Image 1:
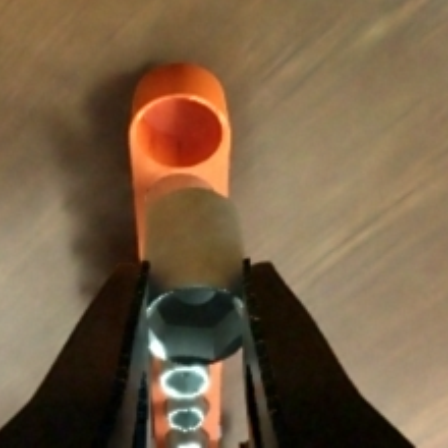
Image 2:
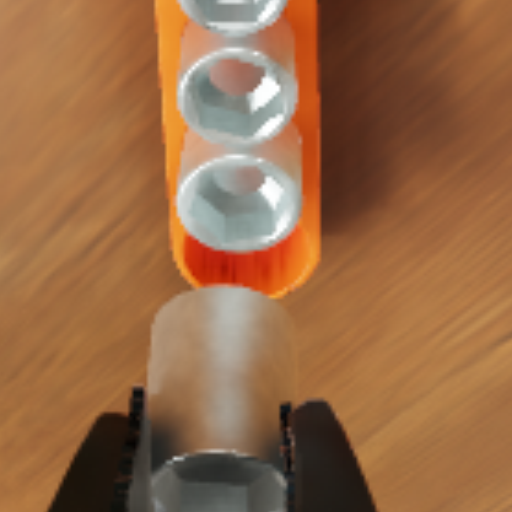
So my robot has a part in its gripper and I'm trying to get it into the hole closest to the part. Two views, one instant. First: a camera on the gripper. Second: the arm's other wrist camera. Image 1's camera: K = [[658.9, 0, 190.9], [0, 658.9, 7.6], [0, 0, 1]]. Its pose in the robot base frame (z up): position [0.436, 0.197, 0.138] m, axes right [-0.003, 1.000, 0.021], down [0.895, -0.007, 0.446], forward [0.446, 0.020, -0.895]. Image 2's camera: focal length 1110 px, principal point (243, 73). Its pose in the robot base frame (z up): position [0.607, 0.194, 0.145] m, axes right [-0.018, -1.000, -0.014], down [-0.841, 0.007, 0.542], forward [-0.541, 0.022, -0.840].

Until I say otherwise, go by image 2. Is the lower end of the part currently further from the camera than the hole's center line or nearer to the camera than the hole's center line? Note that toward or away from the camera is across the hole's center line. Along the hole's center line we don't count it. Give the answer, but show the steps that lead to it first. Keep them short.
Image 2: leading end at (223, 330), hole at (246, 252)
Image 1: leading end at (193, 224), hole at (179, 134)
Let g be the gap along the axis, d the offset away from image 2's camera, and s the offset to the right in image 2
s ≈ -2.4 mm
In image 2 it looks 8.5 mm out along the axis: 0.67 g + 0.74 d + 0.01 s = 8.5
In image 1 it looks 14.7 mm out along the axis: 0.61 g - 0.79 d - 0.03 s = 14.7
Solving: g = 17.9 mm, d = -4.7 mm
Answer: nearer

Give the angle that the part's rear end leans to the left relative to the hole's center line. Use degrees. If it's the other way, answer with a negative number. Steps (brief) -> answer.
Leading end at (223, 330)
20 mm back along its center line: (218, 494)
If it were straight, that would be at (217, 484)
The difference has a component of 0.6 px to the right
At about 10.45 px/mm, that's 0.6 / 10.45 = 0.1 mm
Its rear end leans asin(0.1 / 20) = 0° that way
Answer: 0

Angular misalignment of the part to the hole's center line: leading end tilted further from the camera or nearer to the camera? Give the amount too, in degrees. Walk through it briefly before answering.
If it were straight, the part would be seen about 46° from end-on
It's seen about 50° from end-on
Its rear end leans 50 - 46 = 4° further from the camera, so its leading end points nearer to the camera
Answer: nearer, 4 degrees
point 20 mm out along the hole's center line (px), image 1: (179, 212)
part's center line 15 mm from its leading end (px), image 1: (195, 295)
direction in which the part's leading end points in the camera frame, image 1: [-0.02, -0.37, 0.93]
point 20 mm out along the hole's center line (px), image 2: (244, 374)
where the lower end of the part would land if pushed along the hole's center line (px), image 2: (228, 223)
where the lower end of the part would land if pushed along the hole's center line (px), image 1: (191, 154)

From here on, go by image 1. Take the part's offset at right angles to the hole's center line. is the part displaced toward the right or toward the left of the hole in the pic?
toward the right
